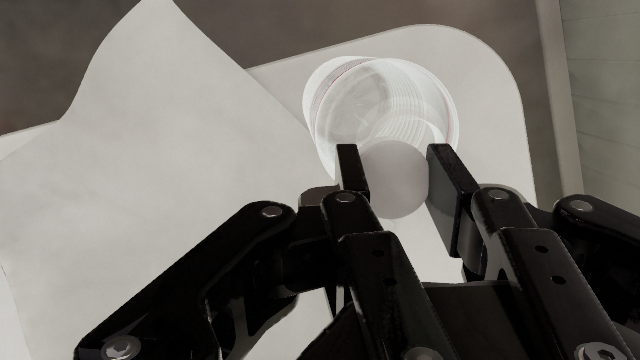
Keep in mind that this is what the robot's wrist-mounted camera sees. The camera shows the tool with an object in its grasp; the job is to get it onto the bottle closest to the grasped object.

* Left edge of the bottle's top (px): (368, 146)
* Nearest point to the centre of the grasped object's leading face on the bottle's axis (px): (415, 154)
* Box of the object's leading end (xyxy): [347, 136, 424, 212]
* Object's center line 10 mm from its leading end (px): (390, 179)
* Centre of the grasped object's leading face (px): (385, 174)
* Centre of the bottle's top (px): (405, 146)
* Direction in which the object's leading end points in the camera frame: [-0.03, -0.17, 0.99]
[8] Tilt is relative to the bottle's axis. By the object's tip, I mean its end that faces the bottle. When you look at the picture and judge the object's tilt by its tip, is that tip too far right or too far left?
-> The tip is too far right.
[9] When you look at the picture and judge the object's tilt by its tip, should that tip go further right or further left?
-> The tip should go further left.
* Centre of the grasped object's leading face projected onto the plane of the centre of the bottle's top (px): (377, 165)
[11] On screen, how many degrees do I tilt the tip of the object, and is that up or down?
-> 5°, up
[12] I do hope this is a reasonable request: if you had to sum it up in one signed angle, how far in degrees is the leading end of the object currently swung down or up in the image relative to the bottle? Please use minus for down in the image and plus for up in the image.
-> -5°
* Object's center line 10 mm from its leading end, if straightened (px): (392, 182)
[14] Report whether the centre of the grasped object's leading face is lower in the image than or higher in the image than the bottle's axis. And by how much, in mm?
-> Lower, 7.3 mm
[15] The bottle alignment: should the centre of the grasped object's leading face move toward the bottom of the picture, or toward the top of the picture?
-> Up
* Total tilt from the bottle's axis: 6°
